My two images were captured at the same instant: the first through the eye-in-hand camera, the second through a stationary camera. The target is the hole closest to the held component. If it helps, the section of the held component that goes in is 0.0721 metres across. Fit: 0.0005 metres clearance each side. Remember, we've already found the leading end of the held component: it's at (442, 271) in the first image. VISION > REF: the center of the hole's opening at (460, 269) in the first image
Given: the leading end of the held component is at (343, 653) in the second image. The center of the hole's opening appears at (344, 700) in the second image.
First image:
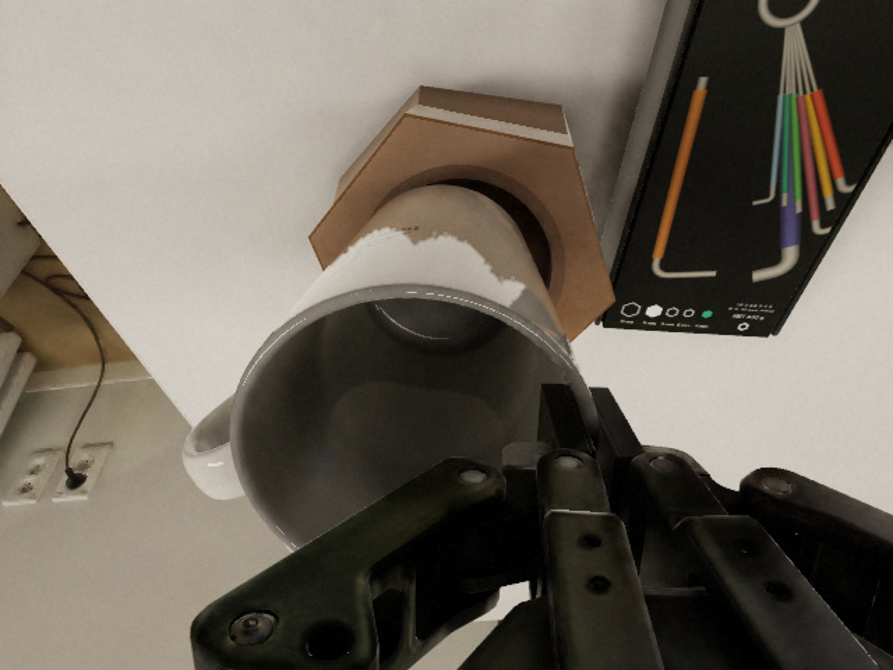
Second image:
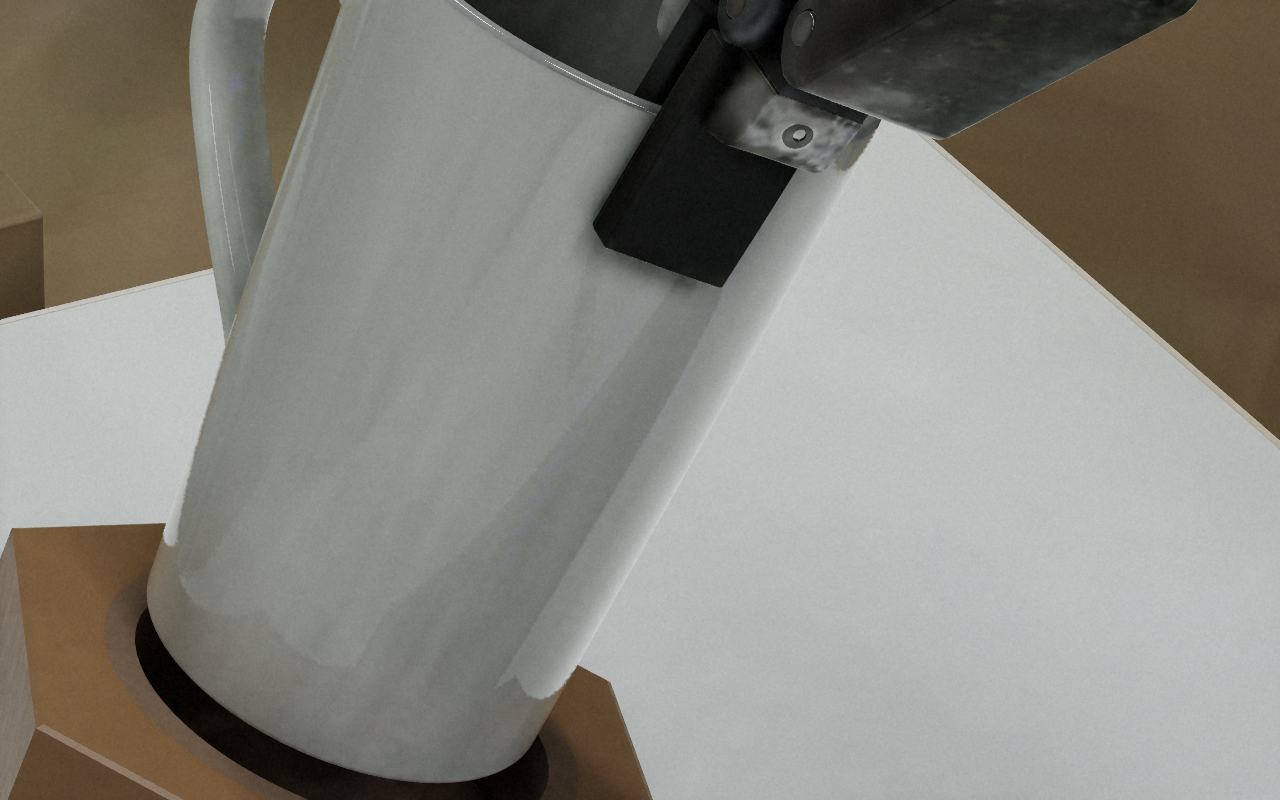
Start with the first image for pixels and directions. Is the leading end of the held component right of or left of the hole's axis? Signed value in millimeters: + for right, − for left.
-6.9
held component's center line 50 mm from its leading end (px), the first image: (434, 322)
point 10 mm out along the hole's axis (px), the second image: (365, 650)
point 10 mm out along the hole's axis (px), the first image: (458, 277)
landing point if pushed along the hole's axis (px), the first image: (443, 267)
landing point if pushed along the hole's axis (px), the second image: (333, 677)
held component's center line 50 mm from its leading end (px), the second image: (453, 407)
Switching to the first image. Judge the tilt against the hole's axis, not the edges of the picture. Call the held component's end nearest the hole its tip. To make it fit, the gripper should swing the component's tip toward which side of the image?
Right
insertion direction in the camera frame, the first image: [0.11, -0.41, 0.91]
